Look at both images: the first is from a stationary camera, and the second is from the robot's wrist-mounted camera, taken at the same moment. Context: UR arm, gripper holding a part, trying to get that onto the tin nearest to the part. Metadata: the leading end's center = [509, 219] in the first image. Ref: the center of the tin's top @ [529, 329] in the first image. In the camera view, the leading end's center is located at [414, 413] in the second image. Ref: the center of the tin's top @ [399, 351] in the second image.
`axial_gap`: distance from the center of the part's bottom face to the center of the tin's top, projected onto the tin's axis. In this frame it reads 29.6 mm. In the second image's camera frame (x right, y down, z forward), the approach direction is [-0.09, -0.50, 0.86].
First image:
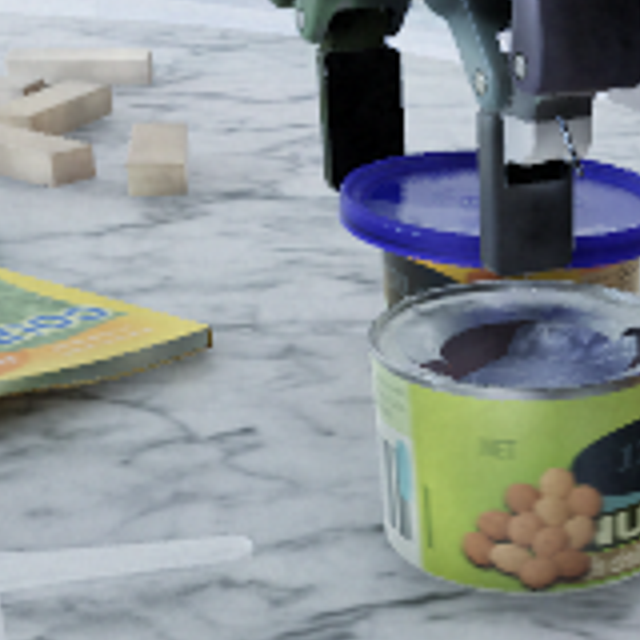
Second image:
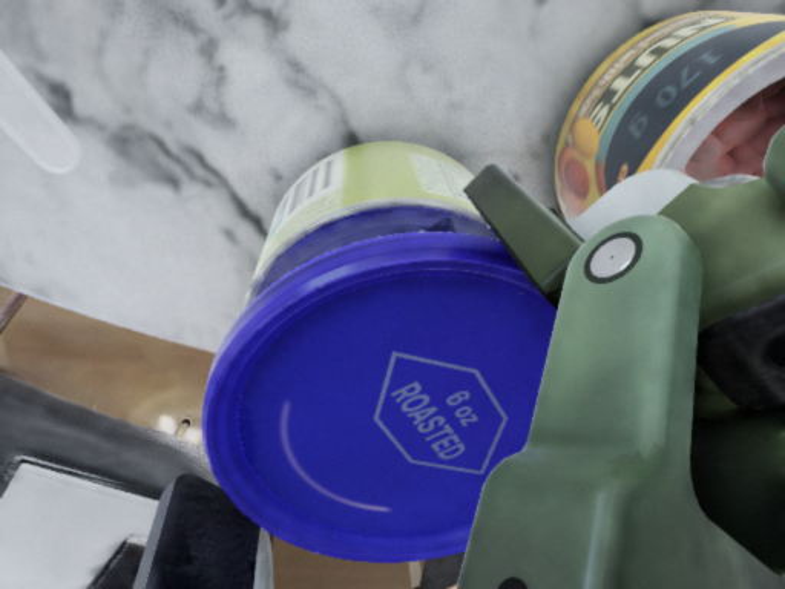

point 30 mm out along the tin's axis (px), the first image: [527, 220]
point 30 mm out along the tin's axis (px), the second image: [413, 431]
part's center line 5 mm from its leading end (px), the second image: [418, 430]
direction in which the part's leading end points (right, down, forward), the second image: [-0.11, -0.53, 0.84]
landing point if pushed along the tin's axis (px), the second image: [400, 336]
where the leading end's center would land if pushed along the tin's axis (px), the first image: [512, 327]

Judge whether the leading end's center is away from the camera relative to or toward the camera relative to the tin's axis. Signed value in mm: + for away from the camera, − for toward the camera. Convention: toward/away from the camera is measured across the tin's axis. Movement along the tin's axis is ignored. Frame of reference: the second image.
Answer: -5

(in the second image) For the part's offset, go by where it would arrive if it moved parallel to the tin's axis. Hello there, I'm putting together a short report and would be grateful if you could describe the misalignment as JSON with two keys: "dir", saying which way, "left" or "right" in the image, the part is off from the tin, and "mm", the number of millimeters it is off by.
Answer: {"dir": "right", "mm": 1}

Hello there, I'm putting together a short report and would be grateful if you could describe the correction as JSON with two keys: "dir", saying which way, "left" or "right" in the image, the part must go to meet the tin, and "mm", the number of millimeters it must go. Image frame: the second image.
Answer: {"dir": "left", "mm": 1}

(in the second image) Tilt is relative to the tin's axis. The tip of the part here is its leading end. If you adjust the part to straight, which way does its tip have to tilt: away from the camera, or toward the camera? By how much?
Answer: Away from the camera, 2 degrees

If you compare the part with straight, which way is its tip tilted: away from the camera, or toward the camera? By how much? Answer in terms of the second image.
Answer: Toward the camera, 2 degrees

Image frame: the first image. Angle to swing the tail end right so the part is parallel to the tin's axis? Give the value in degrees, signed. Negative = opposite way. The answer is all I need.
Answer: -2

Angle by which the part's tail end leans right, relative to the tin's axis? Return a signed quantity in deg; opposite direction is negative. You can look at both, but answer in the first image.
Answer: 2
